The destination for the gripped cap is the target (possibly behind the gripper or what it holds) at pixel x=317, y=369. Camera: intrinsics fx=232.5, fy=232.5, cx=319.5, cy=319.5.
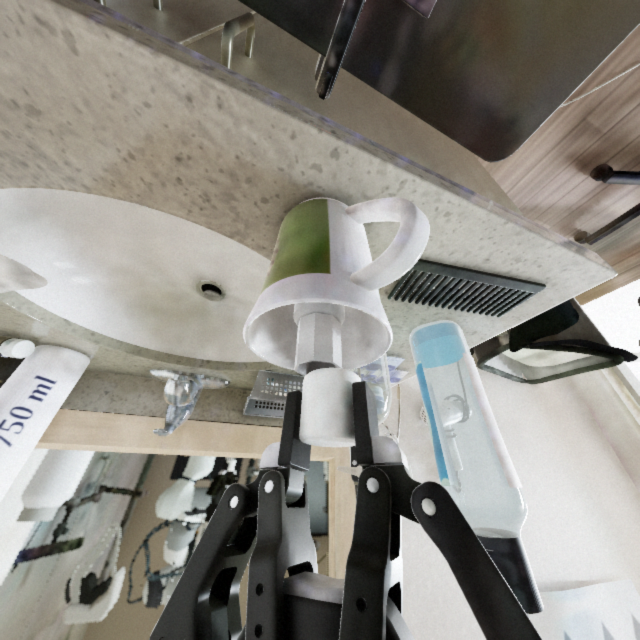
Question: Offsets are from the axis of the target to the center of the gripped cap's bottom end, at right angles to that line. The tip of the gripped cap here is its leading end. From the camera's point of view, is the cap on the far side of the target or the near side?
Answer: The far side
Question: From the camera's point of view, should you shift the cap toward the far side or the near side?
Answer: The near side
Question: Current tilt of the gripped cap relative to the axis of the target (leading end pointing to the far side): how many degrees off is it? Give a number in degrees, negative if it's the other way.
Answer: 3
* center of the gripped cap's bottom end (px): (332, 379)
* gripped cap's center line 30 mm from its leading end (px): (331, 433)
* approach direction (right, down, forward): [0.02, -0.83, 0.56]
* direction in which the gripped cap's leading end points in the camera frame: [0.04, -0.80, 0.60]
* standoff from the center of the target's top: 4.2 mm
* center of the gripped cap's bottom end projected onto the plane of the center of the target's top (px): (332, 372)
